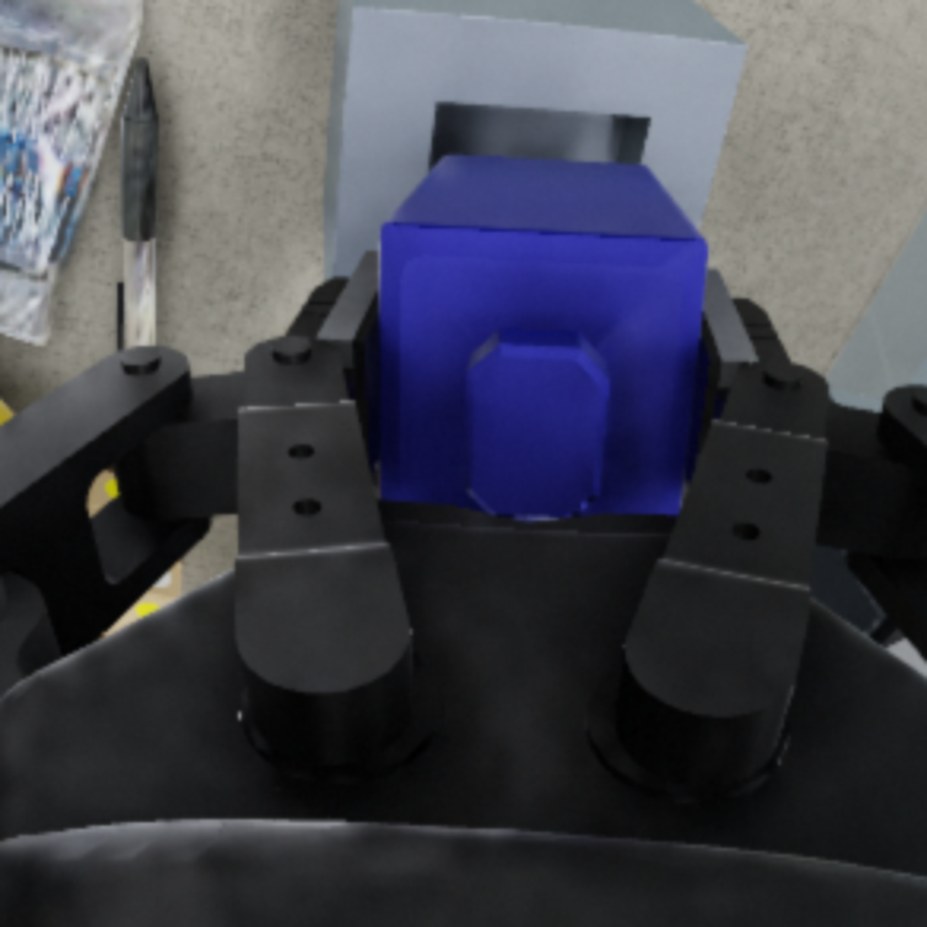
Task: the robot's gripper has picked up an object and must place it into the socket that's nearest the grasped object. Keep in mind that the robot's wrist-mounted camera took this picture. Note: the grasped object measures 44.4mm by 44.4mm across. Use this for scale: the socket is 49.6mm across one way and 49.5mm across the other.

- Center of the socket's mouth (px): (529, 207)
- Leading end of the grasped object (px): (540, 260)
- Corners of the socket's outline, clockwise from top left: (435, 100), (651, 116), (609, 297), (412, 294)
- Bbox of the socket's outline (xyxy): [412, 100, 651, 297]
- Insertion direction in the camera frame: [-0.22, -0.51, 0.83]
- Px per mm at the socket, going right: 4.3
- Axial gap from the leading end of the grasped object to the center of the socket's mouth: 16.8 mm
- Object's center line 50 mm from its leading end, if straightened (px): (602, 409)
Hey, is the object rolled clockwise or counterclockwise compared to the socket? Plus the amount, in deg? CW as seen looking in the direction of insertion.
Counterclockwise, 4°
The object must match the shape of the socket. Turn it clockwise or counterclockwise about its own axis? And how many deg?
Clockwise, 4°
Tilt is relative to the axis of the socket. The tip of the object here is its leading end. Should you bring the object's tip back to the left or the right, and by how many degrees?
The left, 5°
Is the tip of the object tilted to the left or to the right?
The tip is tilted to the right.
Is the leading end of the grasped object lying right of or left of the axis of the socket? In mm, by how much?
Left, 2.3 mm
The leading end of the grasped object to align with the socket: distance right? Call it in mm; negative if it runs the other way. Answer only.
2.3
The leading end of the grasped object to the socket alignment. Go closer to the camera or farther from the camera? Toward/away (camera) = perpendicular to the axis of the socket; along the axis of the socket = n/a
Closer
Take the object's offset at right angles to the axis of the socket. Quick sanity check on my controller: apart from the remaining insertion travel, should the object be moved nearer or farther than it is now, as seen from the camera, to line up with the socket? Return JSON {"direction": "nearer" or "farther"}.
{"direction": "nearer"}
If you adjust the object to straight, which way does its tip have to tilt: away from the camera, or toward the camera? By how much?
Toward the camera, 23 degrees
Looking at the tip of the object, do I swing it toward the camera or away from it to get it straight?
Toward
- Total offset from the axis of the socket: 4.0 mm
